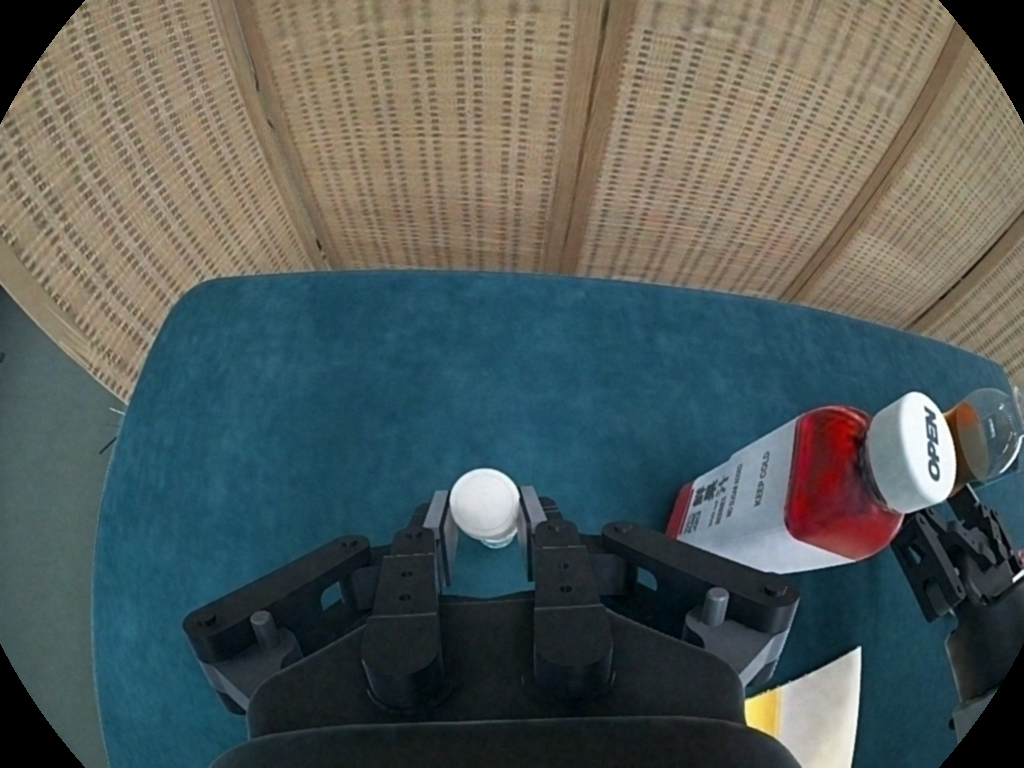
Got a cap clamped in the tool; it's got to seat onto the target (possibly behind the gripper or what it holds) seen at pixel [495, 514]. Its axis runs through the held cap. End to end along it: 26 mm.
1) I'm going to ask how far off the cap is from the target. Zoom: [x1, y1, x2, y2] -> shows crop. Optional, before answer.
[410, 430, 540, 560]
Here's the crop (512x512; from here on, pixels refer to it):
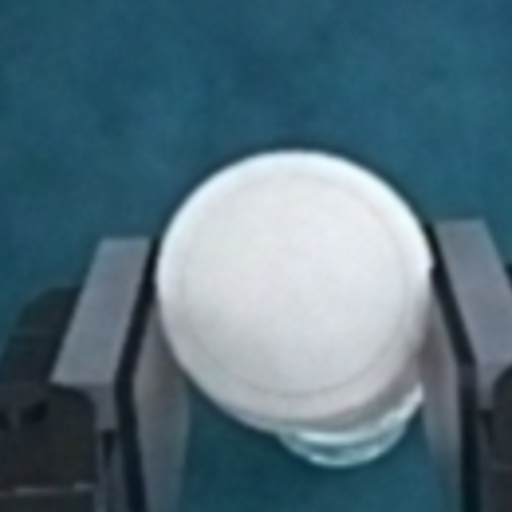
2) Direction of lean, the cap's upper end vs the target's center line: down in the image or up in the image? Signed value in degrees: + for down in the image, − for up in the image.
1
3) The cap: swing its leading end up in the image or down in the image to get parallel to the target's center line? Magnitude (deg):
1° down
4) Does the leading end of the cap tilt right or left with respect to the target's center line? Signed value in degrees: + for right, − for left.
-2
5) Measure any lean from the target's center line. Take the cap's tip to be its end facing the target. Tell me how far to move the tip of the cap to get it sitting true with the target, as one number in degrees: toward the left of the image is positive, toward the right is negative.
-2°
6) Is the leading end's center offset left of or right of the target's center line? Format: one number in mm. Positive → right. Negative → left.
-4.0
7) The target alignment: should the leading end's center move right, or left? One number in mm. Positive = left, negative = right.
-4.0
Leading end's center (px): x=296, y=317
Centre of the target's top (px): x=336, y=332
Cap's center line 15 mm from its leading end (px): x=295, y=299
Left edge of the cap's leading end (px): x=177, y=313
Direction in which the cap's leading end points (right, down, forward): [-0.06, 0.42, 0.91]
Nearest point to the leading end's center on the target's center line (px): x=334, y=317
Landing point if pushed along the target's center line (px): x=300, y=332
